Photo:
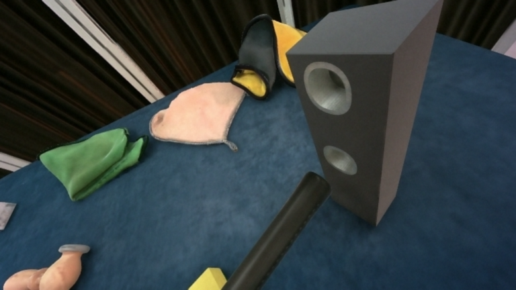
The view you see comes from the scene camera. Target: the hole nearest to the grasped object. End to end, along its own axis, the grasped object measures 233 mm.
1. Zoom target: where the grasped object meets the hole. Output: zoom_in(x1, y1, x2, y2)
zoom_in(170, 80, 380, 290)
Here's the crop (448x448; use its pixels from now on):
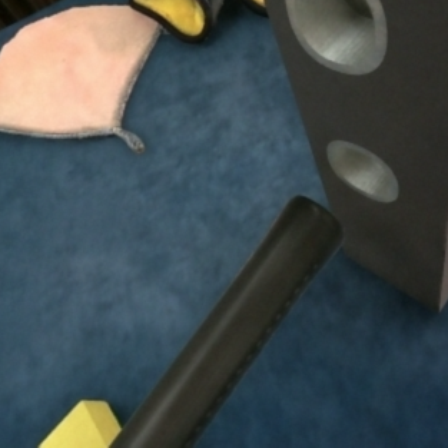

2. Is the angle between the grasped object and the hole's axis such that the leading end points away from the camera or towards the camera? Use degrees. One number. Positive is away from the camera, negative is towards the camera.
-5

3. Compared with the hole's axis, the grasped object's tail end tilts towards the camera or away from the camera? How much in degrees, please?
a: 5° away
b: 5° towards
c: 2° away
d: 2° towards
a

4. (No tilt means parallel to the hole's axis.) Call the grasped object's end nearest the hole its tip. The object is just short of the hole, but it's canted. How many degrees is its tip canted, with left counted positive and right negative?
+2°

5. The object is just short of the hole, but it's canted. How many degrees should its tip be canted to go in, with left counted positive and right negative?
-2°
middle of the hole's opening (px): (360, 172)
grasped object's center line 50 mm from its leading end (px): (226, 344)
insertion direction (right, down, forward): [0.67, -0.70, 0.24]
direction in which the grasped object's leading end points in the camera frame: [0.63, -0.76, 0.16]
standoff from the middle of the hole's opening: 19.4 mm
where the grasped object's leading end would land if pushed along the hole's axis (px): (355, 170)
